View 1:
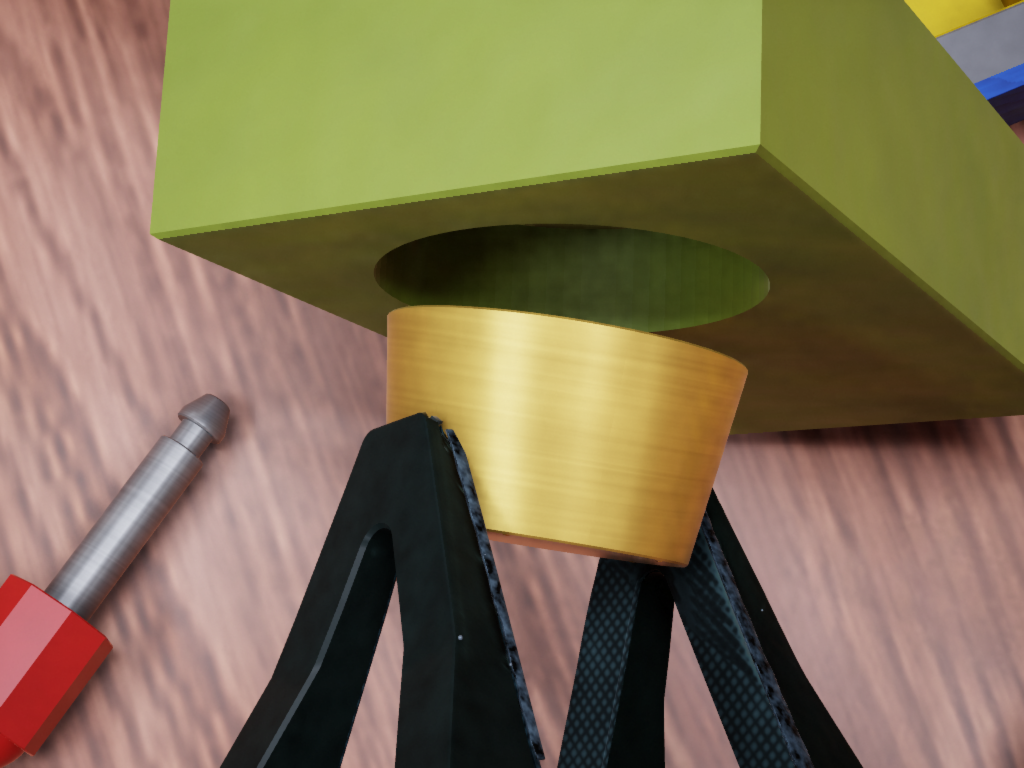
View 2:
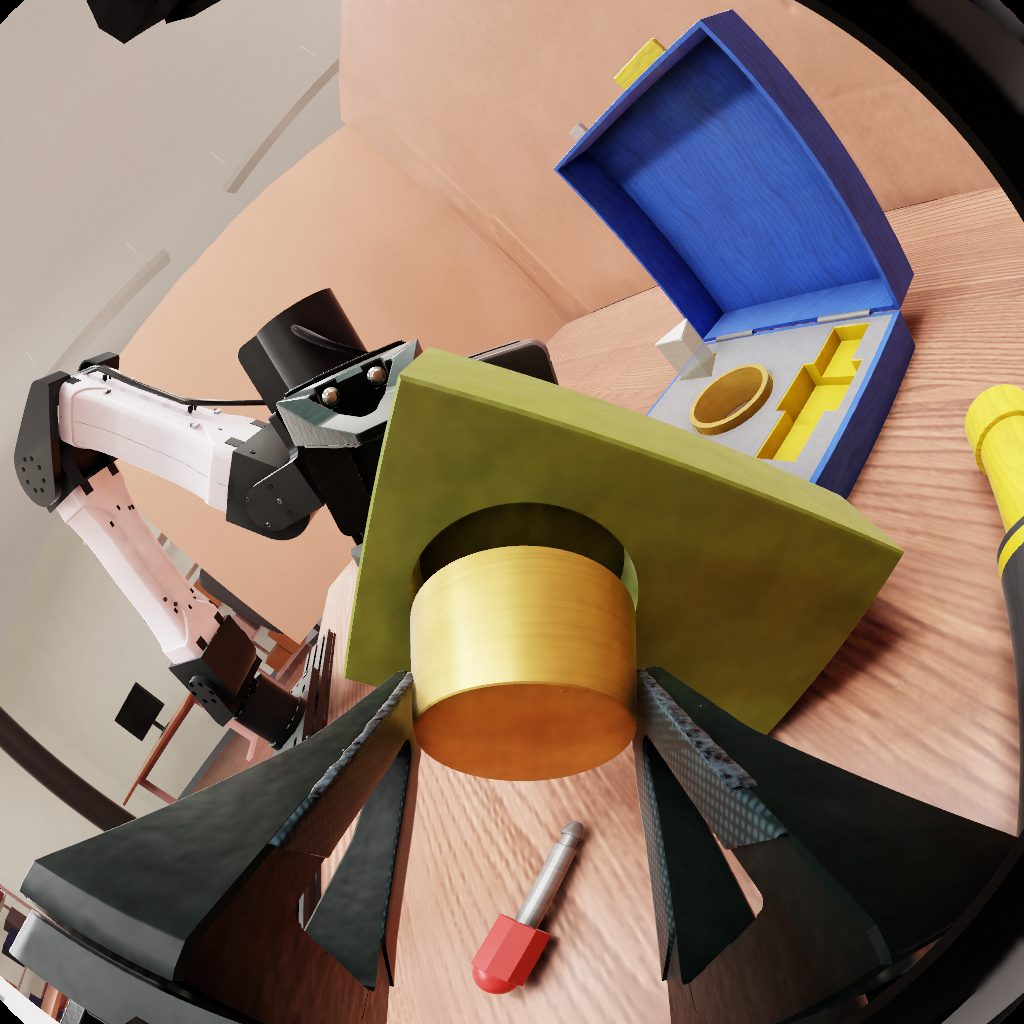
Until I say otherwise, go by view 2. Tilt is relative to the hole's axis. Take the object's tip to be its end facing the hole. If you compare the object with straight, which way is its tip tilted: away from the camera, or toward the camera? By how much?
Toward the camera, 9 degrees
